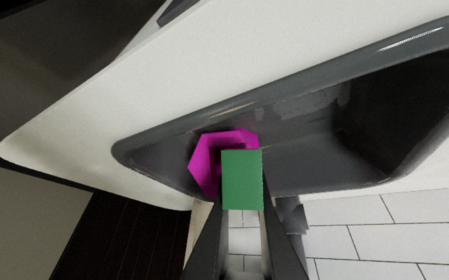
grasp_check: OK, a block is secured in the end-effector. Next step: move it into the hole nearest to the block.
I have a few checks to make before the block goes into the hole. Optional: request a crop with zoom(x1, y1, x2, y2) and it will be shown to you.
zoom(160, 70, 300, 210)
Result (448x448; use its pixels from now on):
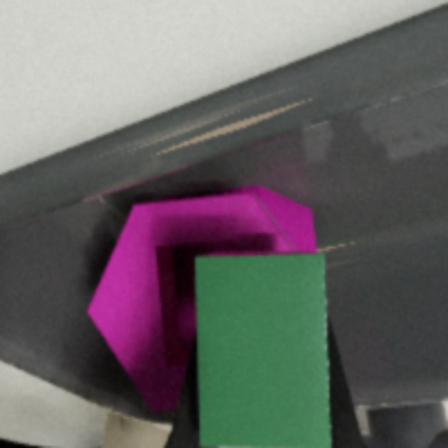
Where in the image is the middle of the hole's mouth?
[200, 303]
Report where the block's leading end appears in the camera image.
[264, 321]
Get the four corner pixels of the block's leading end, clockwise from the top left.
[214, 252], [310, 249], [315, 393], [218, 392]
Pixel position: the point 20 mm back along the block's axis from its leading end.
[262, 335]
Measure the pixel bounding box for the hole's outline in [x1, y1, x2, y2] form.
[155, 238, 247, 366]
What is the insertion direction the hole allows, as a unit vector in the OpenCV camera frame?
[0.18, 0.02, 0.98]
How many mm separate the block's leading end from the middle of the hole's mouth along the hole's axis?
Hard to tell when looking along the axis: about 16 to 34 mm. A side view would settle it.
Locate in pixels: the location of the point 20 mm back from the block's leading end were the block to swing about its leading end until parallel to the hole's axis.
[258, 336]
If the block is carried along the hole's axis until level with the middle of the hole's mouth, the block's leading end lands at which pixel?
[268, 309]
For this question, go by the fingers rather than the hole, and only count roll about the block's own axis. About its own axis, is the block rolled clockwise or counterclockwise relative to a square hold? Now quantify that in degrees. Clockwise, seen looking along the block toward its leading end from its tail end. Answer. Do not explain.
Counterclockwise, 0.6°
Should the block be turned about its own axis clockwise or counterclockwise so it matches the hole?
Counterclockwise
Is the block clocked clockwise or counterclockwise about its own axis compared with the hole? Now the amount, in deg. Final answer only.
Clockwise, 3.7°
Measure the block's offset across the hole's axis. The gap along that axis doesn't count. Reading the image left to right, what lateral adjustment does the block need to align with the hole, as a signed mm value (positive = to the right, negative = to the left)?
-21.9 mm
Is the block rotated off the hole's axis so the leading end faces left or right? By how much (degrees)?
Left, 3.0°
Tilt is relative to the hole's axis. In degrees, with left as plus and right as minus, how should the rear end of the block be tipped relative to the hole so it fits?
+3.0°
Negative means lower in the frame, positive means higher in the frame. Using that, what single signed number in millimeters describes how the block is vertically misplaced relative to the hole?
-1.5 mm
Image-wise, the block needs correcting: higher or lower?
Higher
